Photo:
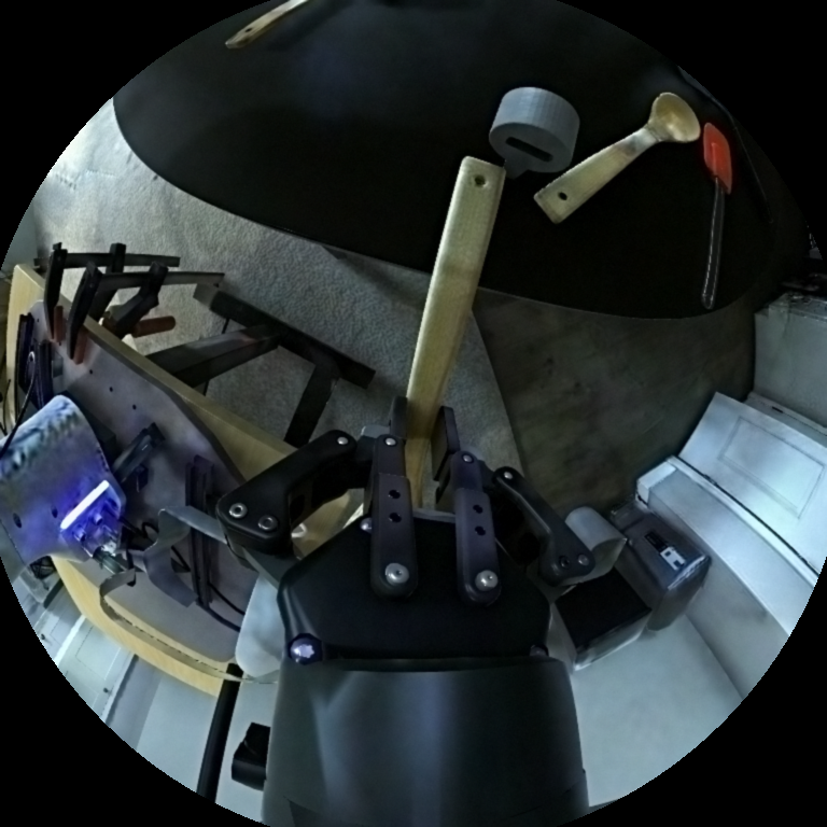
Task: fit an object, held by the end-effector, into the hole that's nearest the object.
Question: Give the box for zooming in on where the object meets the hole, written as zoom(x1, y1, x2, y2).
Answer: zoom(360, 90, 600, 330)
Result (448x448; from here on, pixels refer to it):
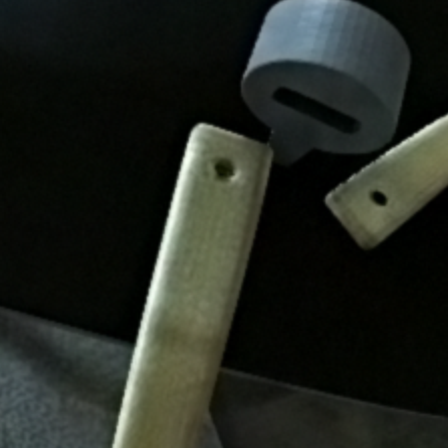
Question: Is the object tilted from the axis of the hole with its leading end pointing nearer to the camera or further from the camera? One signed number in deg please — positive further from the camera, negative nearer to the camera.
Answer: +4
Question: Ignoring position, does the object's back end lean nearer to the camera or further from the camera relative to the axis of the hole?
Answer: Nearer
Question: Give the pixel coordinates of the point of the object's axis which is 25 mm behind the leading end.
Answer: [217, 198]
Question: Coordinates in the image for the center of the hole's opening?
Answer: [317, 110]
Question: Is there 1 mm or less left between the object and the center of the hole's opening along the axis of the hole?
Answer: No
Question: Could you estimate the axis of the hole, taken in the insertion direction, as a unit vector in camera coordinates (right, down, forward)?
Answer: [0.31, -0.90, -0.31]
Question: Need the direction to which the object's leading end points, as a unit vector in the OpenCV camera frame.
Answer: [0.25, -0.94, -0.24]
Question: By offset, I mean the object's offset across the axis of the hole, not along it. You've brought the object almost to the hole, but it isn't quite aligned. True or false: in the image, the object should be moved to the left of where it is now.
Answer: False
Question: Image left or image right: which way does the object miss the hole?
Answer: Image left
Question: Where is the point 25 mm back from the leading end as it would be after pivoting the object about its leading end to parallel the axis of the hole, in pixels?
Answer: [211, 199]
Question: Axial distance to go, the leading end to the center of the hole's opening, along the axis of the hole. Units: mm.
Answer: 13.9 mm
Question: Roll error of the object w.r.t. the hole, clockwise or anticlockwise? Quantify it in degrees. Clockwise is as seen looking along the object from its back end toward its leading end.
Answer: 0°
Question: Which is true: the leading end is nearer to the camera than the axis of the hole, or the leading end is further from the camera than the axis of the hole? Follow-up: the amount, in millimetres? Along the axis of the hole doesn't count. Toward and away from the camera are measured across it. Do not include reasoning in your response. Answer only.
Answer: 11.4 mm further
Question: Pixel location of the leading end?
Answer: [233, 136]
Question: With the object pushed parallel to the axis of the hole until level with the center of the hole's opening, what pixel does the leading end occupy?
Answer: [244, 105]
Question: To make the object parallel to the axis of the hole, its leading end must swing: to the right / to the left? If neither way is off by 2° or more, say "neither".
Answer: Right
